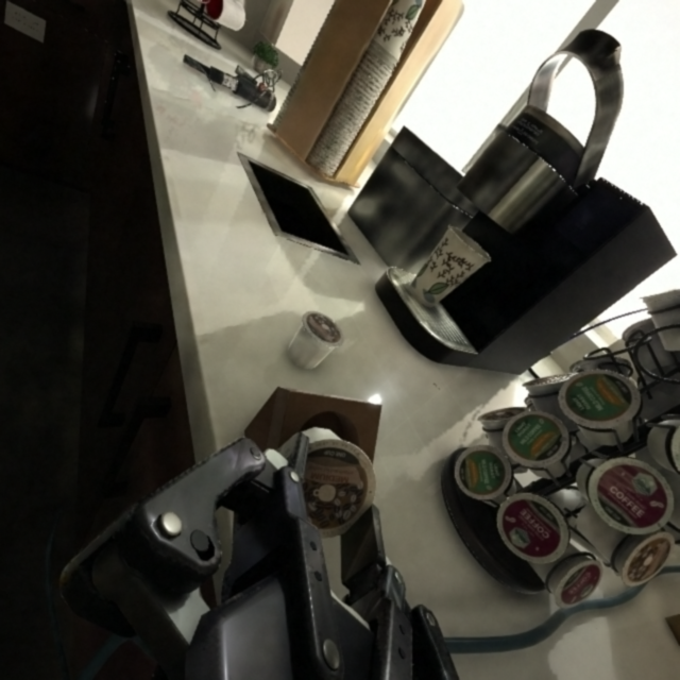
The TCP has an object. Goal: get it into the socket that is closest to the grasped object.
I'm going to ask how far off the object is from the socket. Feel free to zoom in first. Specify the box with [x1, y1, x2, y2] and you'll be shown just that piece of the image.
[240, 410, 390, 560]
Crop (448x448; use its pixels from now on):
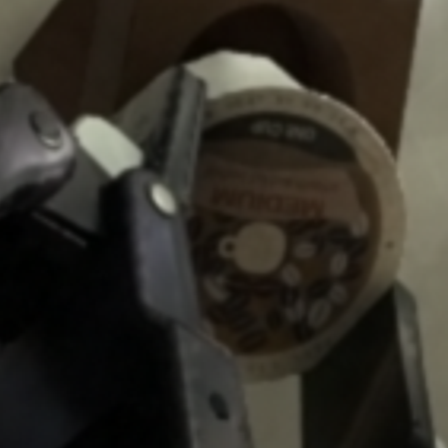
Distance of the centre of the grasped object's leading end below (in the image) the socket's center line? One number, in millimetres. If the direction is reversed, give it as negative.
4.8
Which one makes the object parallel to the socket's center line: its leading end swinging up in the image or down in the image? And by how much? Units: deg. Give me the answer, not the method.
5.5° down
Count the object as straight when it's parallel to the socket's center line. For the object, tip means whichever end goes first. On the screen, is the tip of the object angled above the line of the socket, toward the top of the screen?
Yes
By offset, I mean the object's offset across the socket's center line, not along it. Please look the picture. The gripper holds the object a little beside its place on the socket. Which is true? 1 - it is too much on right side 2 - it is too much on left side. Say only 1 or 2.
2
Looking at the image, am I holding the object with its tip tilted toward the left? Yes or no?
No
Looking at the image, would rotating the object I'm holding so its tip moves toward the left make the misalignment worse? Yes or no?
No
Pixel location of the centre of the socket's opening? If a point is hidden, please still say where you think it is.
[262, 105]
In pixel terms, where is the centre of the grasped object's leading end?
[226, 137]
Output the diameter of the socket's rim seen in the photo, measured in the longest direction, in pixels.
210
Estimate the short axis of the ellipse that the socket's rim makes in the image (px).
186
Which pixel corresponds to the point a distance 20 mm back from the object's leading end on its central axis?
[240, 176]
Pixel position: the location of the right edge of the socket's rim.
[355, 96]
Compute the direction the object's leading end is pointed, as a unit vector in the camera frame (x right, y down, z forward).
[-0.20, -0.05, 0.98]
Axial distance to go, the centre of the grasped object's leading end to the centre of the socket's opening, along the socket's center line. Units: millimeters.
4.6 mm
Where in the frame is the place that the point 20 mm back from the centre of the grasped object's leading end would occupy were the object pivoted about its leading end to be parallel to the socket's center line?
[257, 164]
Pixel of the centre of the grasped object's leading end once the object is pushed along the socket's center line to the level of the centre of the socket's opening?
[219, 132]
